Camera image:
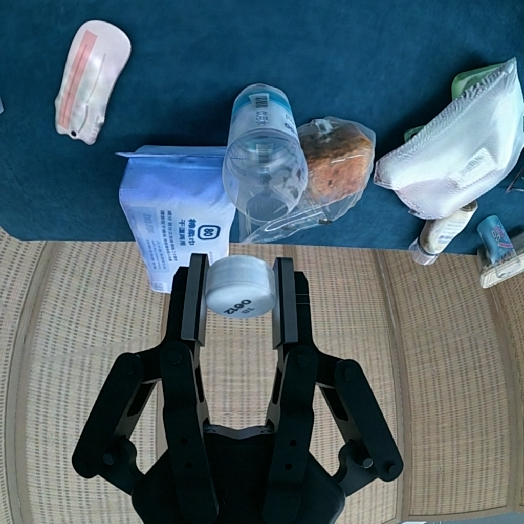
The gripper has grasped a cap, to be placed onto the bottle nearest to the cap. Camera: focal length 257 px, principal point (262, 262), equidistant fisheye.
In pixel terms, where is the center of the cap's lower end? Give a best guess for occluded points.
(240, 274)

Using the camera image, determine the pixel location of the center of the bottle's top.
(267, 229)

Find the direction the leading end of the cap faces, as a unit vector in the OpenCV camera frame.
[-0.03, -0.80, 0.60]

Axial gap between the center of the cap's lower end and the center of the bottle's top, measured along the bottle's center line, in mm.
33.5 mm

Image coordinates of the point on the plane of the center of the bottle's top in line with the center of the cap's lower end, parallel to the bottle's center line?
(241, 217)

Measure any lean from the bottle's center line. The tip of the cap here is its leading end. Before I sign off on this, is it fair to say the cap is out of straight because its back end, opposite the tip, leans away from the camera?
No

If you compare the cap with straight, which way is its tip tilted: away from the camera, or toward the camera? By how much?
Away from the camera, 7 degrees

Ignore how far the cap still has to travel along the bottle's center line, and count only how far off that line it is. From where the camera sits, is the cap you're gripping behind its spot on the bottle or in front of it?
In front
